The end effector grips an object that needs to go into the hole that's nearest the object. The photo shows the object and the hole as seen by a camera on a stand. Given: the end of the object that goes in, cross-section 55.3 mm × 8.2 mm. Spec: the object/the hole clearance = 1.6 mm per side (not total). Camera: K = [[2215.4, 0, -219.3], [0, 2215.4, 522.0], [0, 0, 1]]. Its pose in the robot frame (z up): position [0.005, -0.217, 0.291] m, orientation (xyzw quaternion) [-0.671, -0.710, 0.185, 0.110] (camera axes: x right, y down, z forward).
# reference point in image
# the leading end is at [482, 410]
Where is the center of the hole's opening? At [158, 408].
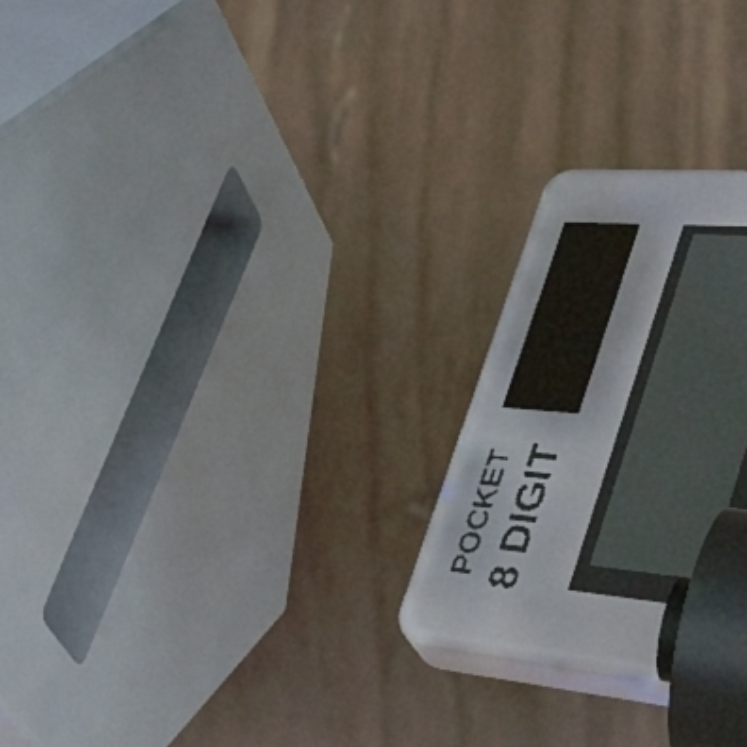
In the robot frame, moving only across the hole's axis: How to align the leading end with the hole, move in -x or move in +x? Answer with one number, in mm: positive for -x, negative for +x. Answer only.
-6

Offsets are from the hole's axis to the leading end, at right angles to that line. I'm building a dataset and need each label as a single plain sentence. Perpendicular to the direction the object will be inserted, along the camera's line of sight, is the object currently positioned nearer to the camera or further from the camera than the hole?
It is positioned further from the camera.

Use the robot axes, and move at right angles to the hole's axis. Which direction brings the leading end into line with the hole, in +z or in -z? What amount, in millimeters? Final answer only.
5 mm +z

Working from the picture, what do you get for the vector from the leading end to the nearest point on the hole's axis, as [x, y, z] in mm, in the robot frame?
[6.0, -4.5, 4.9]

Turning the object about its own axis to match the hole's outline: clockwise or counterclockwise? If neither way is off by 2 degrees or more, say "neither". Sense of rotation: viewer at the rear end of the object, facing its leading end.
clockwise

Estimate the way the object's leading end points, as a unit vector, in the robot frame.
[-0.30, -0.82, -0.48]

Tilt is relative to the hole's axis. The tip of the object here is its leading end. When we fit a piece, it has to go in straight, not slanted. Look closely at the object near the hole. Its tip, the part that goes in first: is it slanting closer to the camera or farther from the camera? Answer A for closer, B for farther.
B

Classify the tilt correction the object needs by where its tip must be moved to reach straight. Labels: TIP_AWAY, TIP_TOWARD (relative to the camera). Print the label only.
TIP_TOWARD

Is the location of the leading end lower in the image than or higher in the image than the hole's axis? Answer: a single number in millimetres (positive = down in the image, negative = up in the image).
-3

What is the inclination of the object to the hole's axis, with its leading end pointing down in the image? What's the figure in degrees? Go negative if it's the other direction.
1

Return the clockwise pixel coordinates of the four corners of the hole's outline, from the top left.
[231, 160], [264, 223], [81, 669], [39, 616]

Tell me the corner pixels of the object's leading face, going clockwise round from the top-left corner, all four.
[546, 167], [568, 210], [416, 664], [388, 630]

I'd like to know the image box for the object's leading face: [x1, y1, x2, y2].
[388, 167, 568, 664]

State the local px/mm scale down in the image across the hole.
9.3

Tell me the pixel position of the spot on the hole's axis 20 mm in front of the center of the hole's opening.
[331, 427]

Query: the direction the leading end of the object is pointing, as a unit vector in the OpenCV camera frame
[-0.75, -0.11, 0.66]

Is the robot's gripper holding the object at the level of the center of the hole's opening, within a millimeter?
no

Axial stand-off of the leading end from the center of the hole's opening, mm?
32 mm

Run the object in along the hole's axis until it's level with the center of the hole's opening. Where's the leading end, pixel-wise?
[197, 381]
